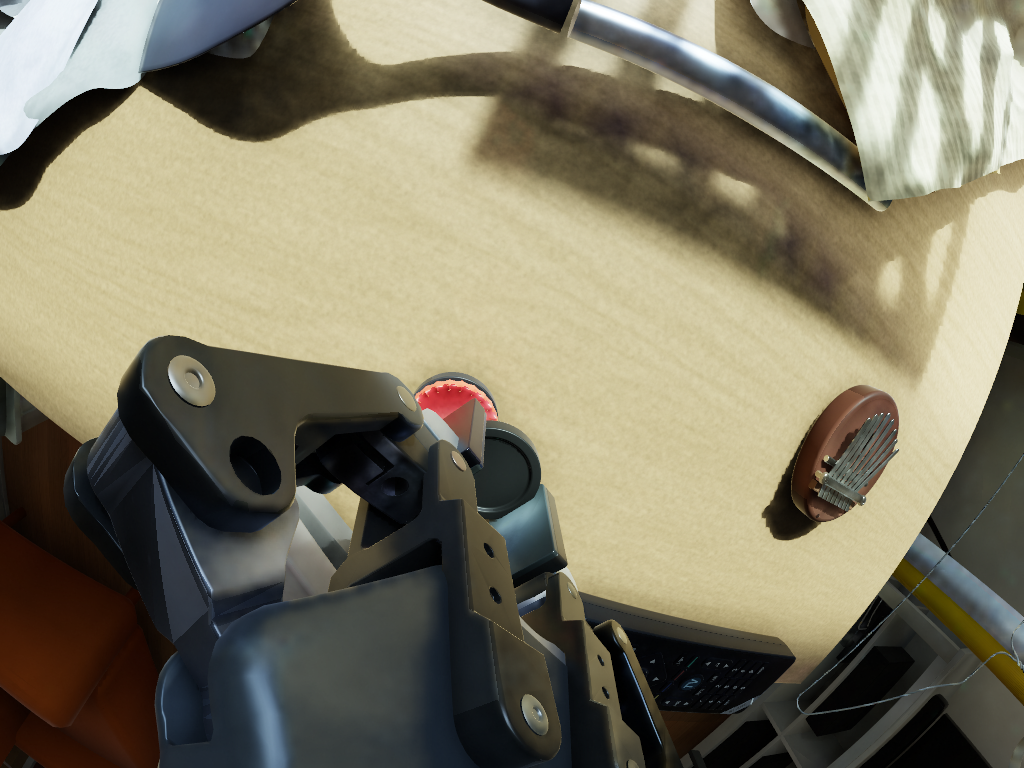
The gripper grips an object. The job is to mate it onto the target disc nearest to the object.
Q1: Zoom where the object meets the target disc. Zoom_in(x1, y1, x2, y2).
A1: zoom_in(350, 280, 660, 590)
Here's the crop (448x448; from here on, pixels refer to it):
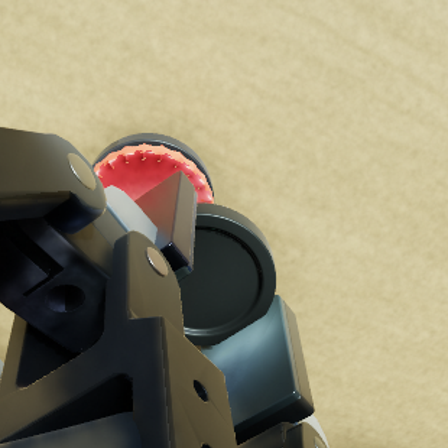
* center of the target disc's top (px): (145, 217)
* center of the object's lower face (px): (201, 269)
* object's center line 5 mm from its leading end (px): (200, 280)
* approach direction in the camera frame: [-0.09, -0.27, 0.96]
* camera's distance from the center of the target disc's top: 15.1 cm
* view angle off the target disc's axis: 22°
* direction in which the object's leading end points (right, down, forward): [-0.02, -0.28, 0.96]
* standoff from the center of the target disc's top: 10 mm
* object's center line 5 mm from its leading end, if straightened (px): (202, 280)
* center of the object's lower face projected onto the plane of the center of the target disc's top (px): (199, 250)

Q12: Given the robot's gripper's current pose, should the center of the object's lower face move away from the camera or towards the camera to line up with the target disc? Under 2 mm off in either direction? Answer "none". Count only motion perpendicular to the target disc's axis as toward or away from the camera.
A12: towards

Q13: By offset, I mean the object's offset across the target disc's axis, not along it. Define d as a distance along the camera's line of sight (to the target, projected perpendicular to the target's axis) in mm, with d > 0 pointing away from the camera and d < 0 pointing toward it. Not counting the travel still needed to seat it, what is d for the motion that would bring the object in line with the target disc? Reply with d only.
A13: -8

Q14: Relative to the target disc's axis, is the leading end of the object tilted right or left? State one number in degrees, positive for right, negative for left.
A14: 4

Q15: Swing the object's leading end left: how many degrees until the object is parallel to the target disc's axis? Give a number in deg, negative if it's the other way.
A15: 4
